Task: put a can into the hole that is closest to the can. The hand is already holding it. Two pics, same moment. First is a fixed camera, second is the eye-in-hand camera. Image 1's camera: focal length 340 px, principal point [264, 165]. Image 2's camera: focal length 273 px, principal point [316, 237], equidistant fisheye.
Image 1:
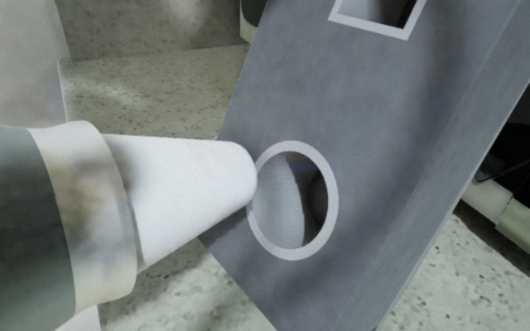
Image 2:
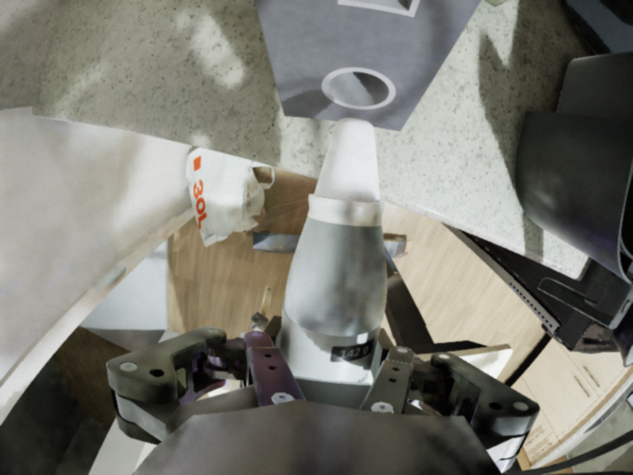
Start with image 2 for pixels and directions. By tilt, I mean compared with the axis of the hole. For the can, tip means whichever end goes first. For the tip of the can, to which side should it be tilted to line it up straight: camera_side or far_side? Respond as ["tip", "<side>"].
["tip", "far_side"]

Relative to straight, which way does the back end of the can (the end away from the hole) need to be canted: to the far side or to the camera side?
Camera side

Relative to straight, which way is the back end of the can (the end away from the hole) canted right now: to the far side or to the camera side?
Far side

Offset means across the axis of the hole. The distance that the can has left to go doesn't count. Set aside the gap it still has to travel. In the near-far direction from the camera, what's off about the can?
It's too near the camera.

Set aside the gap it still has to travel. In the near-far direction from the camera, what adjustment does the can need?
Move it farther from the camera.
